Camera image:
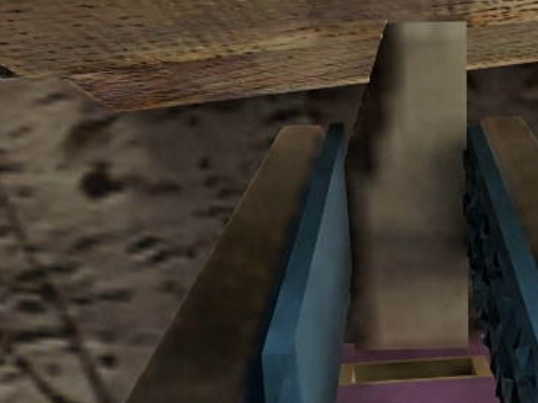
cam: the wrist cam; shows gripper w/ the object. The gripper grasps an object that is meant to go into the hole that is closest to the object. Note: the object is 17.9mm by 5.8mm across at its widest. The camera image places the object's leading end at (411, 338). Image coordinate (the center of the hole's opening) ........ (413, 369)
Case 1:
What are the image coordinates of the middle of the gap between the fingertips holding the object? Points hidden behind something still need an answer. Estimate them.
(404, 185)

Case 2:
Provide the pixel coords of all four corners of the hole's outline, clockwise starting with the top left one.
(354, 364), (471, 357), (477, 375), (351, 382)

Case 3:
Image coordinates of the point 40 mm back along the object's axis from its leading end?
(400, 93)

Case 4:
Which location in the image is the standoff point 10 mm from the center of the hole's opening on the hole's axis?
(409, 310)

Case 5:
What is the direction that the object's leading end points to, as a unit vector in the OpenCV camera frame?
[0.05, 0.89, 0.46]

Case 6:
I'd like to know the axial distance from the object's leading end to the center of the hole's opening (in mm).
5 mm

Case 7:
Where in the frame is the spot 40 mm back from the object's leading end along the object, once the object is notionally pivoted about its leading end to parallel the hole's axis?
(394, 85)

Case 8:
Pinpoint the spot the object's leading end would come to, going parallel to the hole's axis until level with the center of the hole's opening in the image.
(413, 368)

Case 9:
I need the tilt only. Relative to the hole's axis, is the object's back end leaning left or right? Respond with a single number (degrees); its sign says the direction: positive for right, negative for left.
1

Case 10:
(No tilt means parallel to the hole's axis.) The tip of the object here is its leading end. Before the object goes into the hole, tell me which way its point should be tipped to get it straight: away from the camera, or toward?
Toward

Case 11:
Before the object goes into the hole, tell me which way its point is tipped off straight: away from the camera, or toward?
Away
